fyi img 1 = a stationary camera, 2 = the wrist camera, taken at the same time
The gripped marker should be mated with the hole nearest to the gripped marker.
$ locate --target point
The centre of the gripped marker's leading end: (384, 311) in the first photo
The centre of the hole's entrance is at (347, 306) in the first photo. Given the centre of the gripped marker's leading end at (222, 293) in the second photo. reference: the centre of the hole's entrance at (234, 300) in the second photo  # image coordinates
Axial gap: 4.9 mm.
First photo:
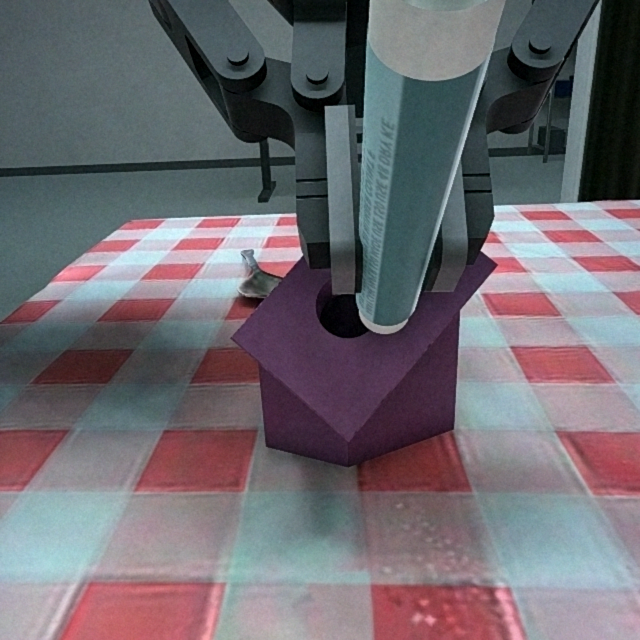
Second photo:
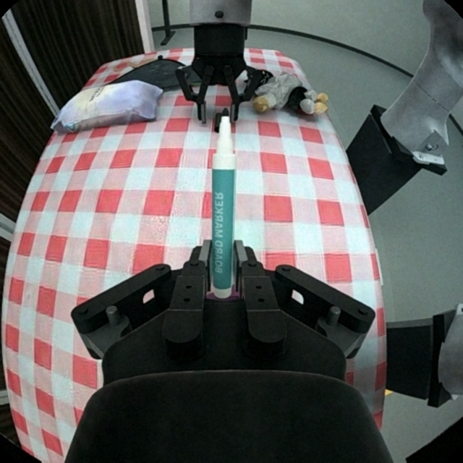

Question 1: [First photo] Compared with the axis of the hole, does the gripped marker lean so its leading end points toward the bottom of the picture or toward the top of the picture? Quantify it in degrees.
13° down

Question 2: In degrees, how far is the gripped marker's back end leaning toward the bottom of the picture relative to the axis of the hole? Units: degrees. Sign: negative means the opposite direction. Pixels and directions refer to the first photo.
-13

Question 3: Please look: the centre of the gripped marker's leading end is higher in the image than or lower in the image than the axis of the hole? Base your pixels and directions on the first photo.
lower

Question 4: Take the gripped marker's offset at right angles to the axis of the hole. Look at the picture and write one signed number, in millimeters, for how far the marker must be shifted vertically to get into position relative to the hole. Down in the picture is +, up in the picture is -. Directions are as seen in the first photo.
-2.2 mm

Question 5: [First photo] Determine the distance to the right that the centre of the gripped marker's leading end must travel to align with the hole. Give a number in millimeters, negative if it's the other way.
-9.9

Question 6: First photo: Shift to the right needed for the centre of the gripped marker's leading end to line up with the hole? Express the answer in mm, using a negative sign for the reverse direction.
-9.9

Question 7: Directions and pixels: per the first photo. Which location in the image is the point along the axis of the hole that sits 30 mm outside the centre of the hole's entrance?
(349, 287)

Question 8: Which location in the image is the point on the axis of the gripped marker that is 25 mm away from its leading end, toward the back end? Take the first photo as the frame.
(390, 273)

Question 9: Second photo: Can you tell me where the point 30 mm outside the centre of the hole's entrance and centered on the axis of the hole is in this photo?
(235, 264)

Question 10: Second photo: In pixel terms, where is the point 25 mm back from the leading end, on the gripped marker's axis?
(222, 267)

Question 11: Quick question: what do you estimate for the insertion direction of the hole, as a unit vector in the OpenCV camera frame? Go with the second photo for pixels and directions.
[-0.02, 0.99, 0.13]

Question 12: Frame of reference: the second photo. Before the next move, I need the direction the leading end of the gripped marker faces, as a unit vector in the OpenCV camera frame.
[-0.03, 0.94, 0.35]

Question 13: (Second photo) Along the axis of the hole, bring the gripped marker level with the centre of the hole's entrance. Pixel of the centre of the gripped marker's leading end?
(222, 299)

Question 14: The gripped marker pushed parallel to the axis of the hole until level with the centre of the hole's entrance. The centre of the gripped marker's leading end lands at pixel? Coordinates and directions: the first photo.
(382, 313)

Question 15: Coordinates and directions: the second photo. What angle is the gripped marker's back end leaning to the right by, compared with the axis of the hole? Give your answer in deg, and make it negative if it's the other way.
0

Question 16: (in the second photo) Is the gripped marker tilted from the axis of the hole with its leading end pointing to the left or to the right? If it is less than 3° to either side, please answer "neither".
neither
